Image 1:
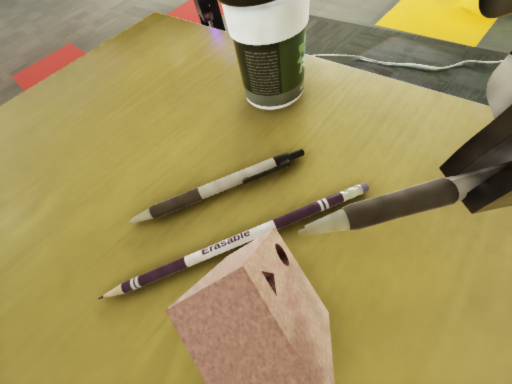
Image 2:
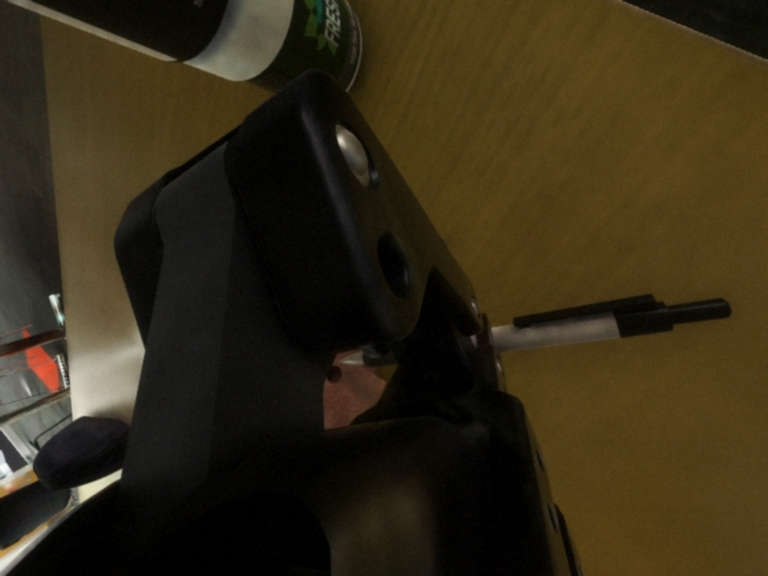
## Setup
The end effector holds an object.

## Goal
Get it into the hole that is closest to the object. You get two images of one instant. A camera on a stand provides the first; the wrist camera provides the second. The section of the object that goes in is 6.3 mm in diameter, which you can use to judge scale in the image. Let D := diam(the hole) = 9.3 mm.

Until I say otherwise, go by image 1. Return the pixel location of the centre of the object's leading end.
(298, 232)
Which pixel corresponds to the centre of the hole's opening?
(282, 254)
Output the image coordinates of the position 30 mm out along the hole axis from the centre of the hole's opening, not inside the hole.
(354, 214)
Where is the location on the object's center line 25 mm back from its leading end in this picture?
(361, 214)
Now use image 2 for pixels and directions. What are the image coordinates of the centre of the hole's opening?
(334, 374)
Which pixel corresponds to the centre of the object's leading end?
(340, 361)
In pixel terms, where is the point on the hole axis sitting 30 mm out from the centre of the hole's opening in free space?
(362, 370)
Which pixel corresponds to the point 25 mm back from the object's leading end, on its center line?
(378, 356)
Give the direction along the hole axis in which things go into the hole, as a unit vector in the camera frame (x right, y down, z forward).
[-0.57, 0.28, 0.77]
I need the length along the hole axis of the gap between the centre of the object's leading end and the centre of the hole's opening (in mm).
9
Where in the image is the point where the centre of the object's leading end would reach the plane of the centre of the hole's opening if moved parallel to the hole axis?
(333, 363)
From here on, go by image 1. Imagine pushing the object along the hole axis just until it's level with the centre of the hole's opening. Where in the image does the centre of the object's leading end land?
(279, 243)
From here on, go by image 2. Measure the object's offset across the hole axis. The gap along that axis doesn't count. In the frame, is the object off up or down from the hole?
up
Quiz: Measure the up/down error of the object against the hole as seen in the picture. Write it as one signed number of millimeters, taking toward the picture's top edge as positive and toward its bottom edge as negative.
+6 mm
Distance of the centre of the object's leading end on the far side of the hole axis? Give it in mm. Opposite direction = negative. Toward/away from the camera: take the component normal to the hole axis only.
0
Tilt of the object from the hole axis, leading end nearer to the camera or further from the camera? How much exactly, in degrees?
18 deg nearer
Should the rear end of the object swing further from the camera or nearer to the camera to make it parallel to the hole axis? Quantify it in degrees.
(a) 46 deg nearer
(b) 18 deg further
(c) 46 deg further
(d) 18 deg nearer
d
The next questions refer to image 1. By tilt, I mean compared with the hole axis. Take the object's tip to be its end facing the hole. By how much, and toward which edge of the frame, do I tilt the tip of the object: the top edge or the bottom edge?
13° toward the bottom edge
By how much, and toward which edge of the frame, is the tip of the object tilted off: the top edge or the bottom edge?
13° toward the top edge
